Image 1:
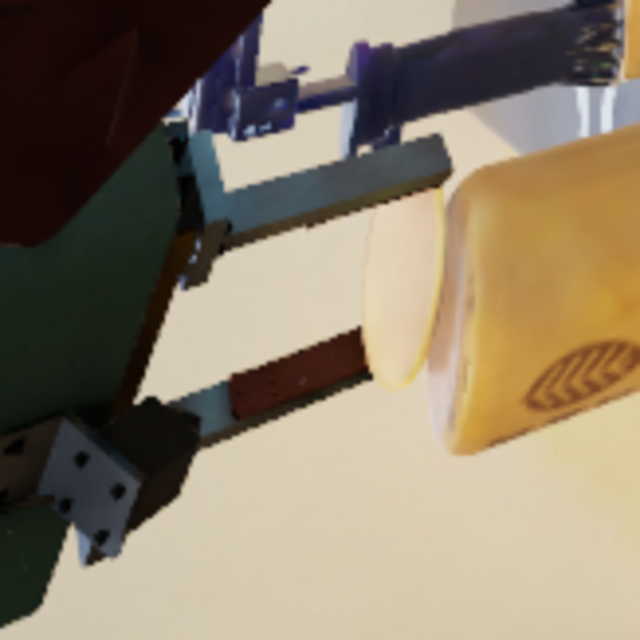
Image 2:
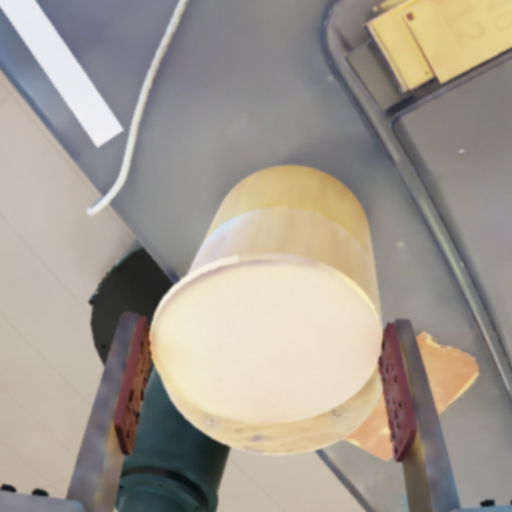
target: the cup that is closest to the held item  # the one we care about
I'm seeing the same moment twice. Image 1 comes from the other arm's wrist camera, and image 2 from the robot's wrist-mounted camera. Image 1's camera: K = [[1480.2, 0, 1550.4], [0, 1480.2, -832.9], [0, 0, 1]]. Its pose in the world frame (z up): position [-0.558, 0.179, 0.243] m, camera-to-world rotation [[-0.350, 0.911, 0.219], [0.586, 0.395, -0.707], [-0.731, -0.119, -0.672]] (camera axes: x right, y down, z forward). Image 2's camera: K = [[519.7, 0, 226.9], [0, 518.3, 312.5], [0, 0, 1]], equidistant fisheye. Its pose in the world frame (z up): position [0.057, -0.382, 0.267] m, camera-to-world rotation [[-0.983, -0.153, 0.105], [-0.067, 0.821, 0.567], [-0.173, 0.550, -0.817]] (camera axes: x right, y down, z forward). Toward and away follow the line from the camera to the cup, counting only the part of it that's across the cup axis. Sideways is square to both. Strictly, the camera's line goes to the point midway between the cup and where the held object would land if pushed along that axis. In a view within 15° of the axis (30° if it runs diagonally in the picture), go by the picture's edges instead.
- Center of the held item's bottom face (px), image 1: (408, 265)
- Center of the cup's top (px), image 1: (443, 316)
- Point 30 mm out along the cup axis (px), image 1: (334, 352)
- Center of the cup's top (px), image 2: (267, 388)
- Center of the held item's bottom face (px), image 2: (265, 347)
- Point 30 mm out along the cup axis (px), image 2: (256, 451)
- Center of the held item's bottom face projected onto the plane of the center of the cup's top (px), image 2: (268, 331)
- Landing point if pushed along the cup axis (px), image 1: (438, 255)
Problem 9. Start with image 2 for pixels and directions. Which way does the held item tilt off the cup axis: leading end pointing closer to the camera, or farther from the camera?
Closer
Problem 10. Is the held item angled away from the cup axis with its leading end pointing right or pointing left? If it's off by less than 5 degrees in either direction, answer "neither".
Left
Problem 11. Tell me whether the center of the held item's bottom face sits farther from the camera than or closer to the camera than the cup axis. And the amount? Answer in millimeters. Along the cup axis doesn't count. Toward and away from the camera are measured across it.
Closer, 24.9 mm
